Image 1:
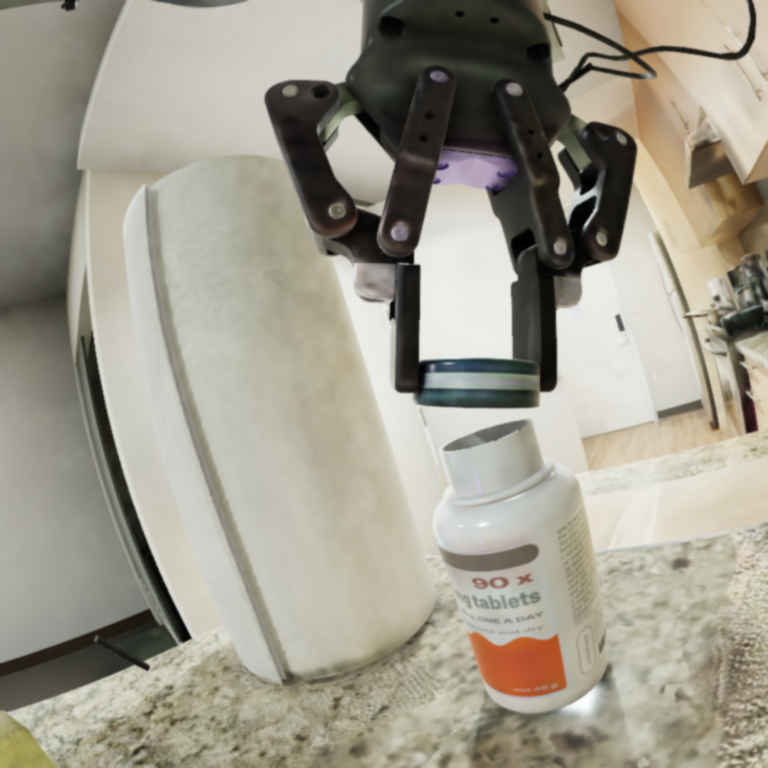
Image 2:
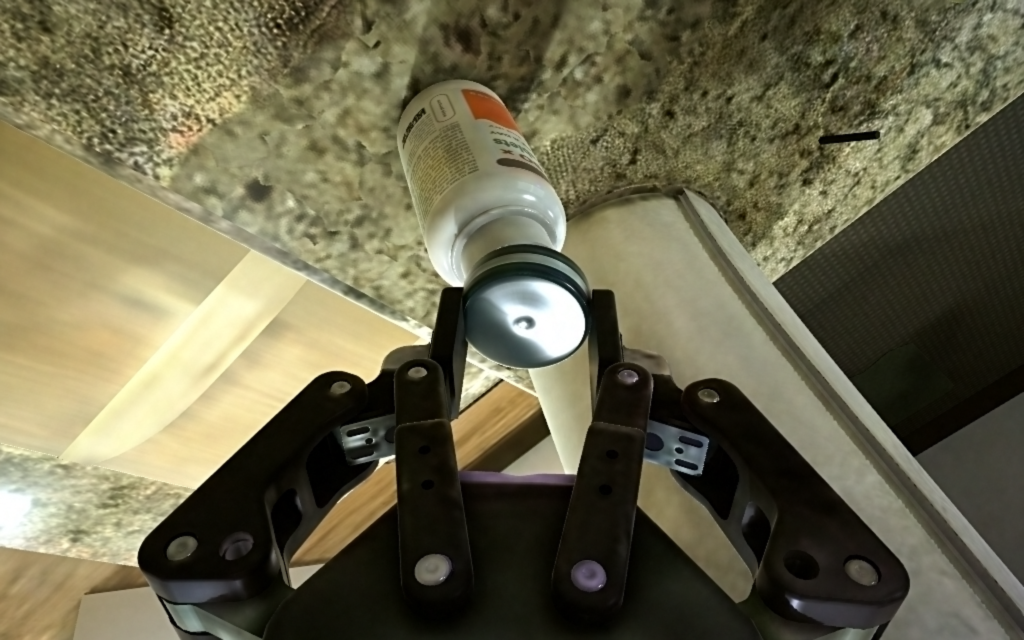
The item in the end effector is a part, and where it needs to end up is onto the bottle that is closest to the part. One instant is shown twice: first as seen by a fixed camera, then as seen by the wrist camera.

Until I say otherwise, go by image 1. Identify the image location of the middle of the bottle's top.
(485, 435)

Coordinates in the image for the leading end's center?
(476, 405)

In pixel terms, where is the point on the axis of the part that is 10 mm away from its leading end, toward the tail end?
(476, 373)

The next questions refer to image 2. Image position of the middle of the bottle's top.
(516, 280)

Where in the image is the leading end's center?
(526, 296)

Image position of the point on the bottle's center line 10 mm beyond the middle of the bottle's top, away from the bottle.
(525, 300)

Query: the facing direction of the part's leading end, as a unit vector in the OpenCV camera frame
[0.07, -0.65, 0.75]

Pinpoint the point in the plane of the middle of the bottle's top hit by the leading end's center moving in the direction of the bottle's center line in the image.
(518, 276)

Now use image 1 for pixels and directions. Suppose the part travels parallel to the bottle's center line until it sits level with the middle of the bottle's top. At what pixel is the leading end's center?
(485, 436)

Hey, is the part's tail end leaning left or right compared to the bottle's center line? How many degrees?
right, 19.6°

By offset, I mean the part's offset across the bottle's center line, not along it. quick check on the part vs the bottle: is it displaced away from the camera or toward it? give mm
toward the camera, 1.8 mm

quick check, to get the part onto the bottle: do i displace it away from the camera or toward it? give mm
away from the camera, 1.8 mm

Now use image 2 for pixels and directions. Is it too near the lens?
Yes

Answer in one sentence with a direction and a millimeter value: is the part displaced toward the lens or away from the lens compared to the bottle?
It is displaced 1.5 mm toward the lens.
